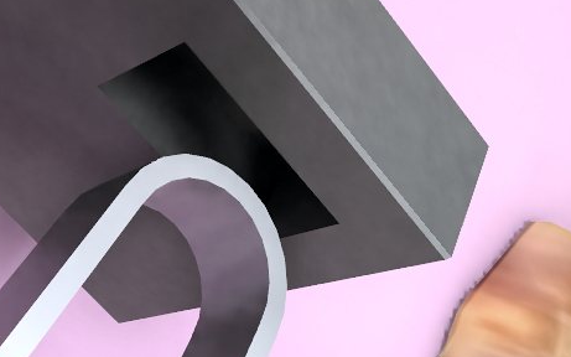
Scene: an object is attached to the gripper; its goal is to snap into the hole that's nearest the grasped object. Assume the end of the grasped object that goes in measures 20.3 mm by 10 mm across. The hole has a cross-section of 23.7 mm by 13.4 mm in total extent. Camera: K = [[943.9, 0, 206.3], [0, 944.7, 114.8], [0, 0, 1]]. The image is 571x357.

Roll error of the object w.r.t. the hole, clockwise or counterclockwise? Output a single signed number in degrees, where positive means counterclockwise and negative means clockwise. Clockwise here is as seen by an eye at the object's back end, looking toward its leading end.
+2
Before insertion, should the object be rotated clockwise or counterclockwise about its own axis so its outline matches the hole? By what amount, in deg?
clockwise, 2°
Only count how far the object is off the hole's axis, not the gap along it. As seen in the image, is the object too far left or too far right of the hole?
Too far right
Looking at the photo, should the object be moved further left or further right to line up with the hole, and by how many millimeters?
Further left, 2.1 mm
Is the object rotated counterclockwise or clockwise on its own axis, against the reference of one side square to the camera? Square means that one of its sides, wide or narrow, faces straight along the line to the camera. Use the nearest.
clockwise
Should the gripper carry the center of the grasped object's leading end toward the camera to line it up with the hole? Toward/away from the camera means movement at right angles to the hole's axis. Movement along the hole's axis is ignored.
yes
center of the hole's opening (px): (217, 154)
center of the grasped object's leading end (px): (215, 197)
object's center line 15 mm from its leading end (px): (143, 316)
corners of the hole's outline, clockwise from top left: (97, 86), (184, 41), (339, 223), (244, 247)
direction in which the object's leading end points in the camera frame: [0.43, -0.64, 0.63]
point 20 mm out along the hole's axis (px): (119, 313)
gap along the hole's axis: 2.5 mm
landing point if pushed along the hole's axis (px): (226, 179)
